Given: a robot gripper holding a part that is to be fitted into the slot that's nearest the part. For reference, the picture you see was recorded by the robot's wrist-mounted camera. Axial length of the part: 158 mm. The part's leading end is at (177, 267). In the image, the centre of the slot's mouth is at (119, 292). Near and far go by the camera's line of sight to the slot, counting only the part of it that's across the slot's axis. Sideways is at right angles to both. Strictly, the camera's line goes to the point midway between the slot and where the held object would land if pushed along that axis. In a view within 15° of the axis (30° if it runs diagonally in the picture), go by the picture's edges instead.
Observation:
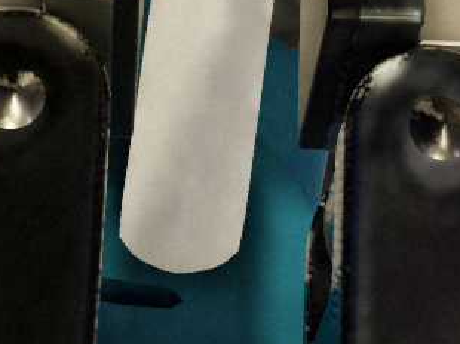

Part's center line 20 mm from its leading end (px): (186, 161)
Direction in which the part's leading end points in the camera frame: [-0.08, 0.72, 0.69]
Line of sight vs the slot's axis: 16 deg
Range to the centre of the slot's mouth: 18.9 cm
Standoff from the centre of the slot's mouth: 1.0 mm
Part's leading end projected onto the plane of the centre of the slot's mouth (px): (175, 269)
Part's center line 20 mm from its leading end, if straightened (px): (209, 211)
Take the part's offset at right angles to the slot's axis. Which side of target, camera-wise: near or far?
Far.
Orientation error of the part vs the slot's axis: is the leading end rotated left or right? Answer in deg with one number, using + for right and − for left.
12
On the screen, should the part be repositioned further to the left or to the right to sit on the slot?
It should be repositioned further to the left.
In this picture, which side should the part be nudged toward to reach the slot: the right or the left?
It should be nudged toward the left.
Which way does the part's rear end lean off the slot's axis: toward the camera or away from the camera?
Away
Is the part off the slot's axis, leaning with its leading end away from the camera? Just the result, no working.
No
